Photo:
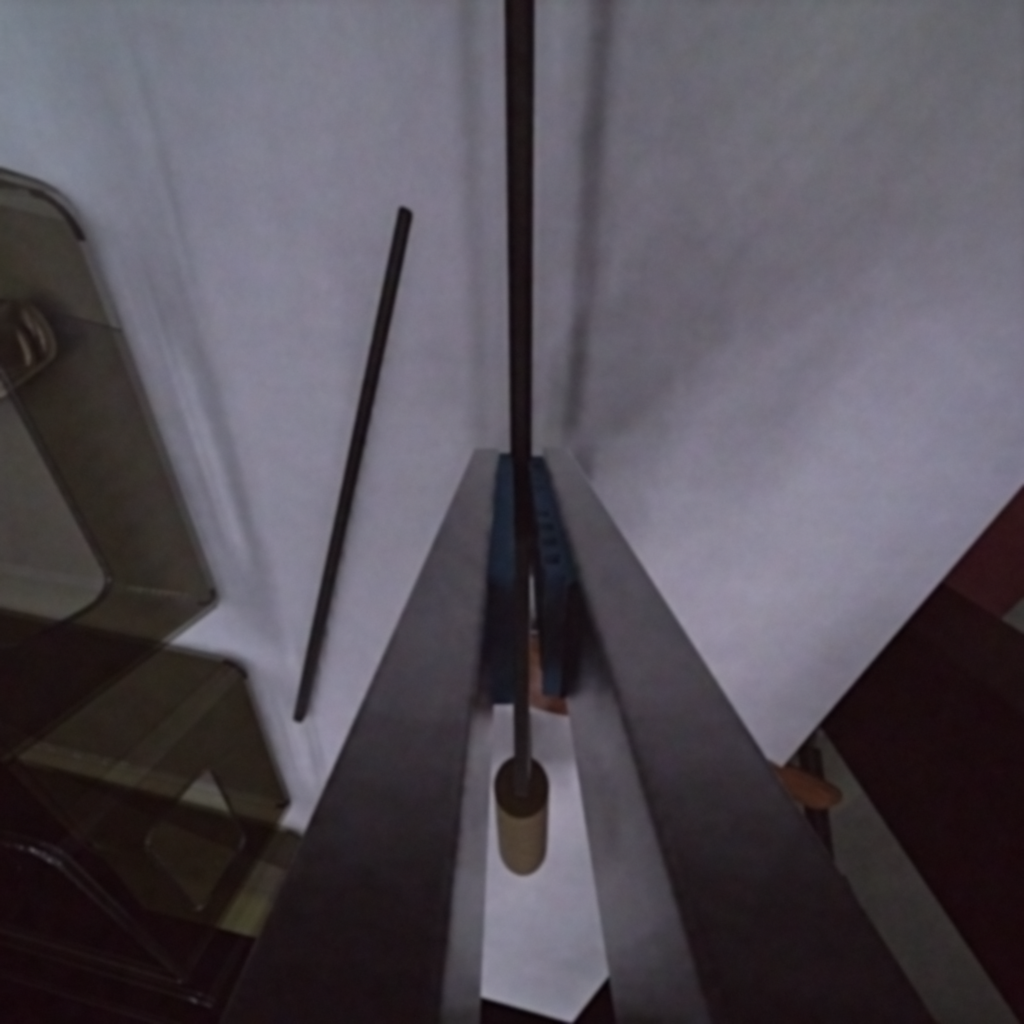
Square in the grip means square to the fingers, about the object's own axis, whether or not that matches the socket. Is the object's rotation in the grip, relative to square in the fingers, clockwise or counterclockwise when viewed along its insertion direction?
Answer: Clockwise
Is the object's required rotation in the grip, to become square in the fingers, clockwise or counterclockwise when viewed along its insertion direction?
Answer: Counterclockwise
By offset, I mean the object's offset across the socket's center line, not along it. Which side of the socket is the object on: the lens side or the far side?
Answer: the lens side
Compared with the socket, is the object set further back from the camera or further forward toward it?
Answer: Further forward
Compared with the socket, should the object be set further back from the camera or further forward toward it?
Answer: Further back
